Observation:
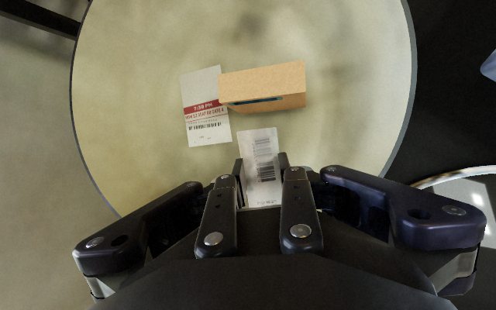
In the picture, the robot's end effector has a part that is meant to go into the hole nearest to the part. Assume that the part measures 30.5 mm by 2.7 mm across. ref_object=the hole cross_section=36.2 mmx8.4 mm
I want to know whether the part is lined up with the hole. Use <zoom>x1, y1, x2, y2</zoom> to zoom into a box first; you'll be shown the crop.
<zoom>160, 30, 370, 240</zoom>
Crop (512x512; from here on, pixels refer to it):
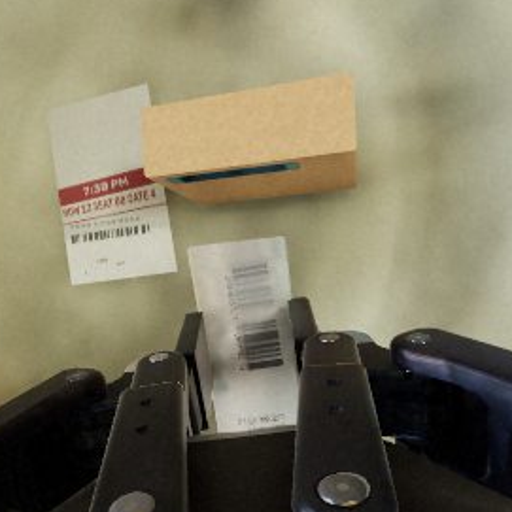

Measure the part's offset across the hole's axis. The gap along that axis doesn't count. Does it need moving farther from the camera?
Yes.

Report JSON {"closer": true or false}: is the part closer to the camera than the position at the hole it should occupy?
{"closer": true}

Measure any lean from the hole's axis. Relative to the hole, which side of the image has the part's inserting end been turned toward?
Left

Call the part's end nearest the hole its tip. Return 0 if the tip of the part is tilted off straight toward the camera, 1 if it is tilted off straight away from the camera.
0

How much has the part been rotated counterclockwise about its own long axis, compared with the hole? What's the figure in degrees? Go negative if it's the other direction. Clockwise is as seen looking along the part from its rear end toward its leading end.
-10

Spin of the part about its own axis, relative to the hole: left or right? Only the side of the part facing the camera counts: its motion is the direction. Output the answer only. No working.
Right

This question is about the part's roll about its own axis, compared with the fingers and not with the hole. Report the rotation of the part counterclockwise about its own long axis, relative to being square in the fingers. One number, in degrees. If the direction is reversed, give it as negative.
2
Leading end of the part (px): (235,240)
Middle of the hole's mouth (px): (231,173)
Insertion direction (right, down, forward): [-0.05, -1.00, -0.03]
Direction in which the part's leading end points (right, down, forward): [-0.13, -0.98, -0.12]
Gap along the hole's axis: 23.0 mm
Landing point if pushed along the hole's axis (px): (231,166)
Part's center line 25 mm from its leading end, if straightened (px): (239,320)
